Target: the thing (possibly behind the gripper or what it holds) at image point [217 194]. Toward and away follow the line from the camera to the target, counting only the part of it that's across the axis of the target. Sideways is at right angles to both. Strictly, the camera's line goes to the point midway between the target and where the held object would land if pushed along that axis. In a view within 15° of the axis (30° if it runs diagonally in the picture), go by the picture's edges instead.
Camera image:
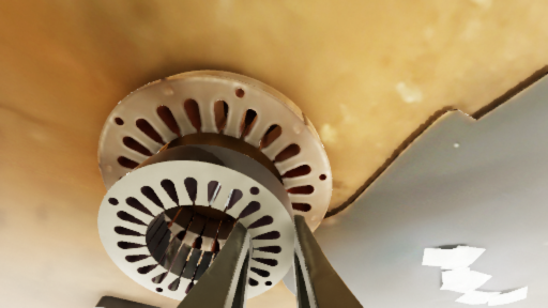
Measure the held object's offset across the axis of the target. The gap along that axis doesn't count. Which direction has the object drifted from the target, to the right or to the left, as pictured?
It has drifted to the right.

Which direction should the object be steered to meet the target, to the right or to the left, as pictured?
It should be steered to the left.

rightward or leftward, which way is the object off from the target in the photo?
rightward

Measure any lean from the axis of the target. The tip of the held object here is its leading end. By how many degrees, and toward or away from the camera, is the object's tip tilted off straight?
5 degrees, away from the camera.

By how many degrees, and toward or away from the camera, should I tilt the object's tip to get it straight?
5 degrees, toward the camera.

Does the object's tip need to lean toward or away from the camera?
It needs to lean toward the camera.

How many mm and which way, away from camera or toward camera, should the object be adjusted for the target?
6.1 mm toward the camera.

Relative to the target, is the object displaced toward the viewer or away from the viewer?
Away from the viewer
